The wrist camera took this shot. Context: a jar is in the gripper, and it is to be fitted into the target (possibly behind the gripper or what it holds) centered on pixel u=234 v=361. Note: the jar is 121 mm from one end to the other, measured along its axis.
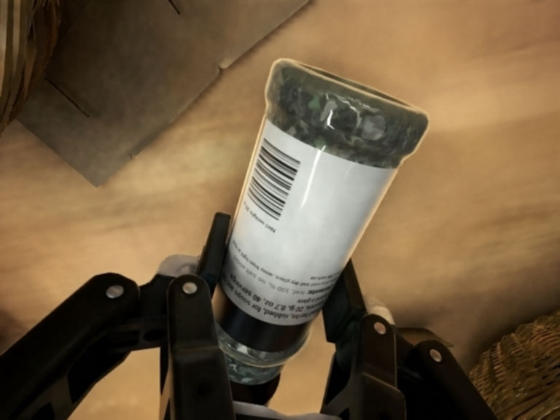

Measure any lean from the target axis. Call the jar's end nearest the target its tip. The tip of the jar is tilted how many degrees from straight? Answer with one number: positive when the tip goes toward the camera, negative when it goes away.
-2°
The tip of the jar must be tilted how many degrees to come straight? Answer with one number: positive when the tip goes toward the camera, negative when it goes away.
+2°
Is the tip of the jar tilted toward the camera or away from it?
away
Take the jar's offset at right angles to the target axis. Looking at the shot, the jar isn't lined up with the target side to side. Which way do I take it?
Left
